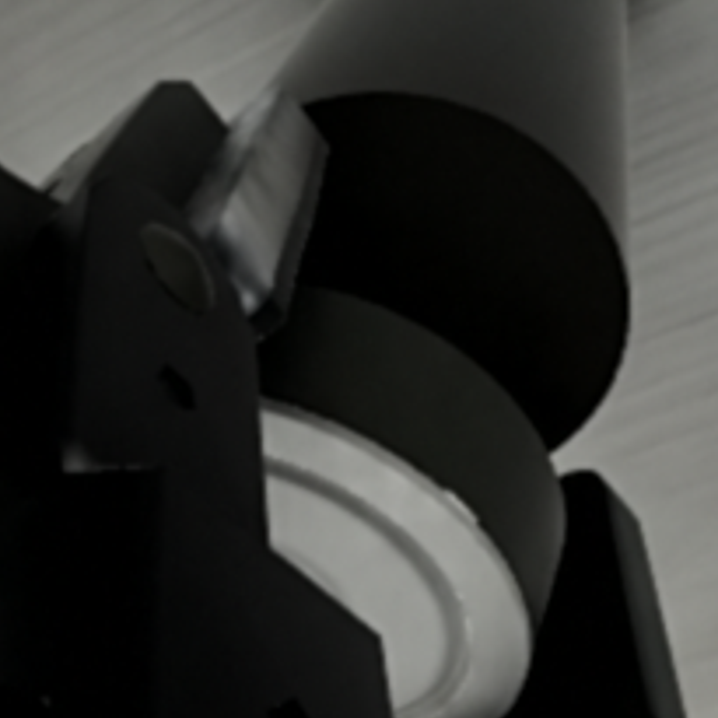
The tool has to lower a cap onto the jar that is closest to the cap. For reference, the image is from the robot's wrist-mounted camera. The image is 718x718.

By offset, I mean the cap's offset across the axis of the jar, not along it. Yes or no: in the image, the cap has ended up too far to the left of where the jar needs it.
Yes

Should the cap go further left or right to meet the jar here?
right

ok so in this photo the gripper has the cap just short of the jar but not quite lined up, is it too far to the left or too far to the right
too far to the left

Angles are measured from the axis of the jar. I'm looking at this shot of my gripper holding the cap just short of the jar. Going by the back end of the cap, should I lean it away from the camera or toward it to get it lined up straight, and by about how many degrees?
Toward the camera, 8.3°

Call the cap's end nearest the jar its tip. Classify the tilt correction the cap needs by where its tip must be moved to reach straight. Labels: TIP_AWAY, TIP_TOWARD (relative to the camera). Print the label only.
TIP_AWAY

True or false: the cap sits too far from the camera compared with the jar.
True

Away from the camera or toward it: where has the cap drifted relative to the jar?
Away from it

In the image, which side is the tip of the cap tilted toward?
Right

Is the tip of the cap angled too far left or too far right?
Too far right
